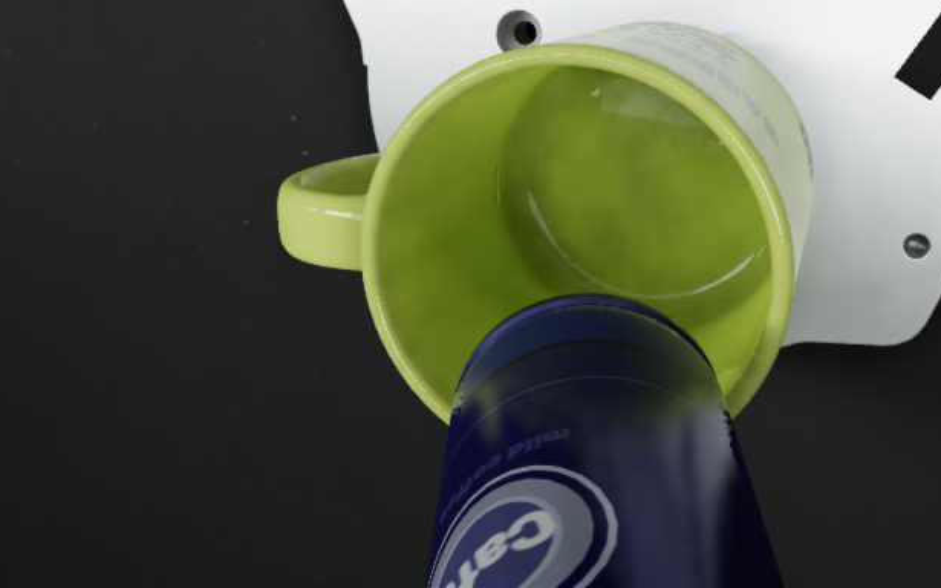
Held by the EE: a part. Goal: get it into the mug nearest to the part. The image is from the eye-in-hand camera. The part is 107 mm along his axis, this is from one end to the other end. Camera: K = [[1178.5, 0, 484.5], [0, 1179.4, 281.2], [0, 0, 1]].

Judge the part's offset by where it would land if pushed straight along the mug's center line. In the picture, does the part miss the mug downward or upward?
It misses downward in the picture.
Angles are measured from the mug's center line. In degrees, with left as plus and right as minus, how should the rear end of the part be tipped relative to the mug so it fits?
+16°
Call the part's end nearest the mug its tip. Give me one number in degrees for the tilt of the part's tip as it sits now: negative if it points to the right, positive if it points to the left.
+16°
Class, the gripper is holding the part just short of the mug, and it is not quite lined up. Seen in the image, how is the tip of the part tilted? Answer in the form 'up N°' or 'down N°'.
up 6°
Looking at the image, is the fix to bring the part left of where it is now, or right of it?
The fix is to bring it left.
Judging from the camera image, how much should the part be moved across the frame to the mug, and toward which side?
7.9 mm toward the left
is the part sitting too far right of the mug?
yes
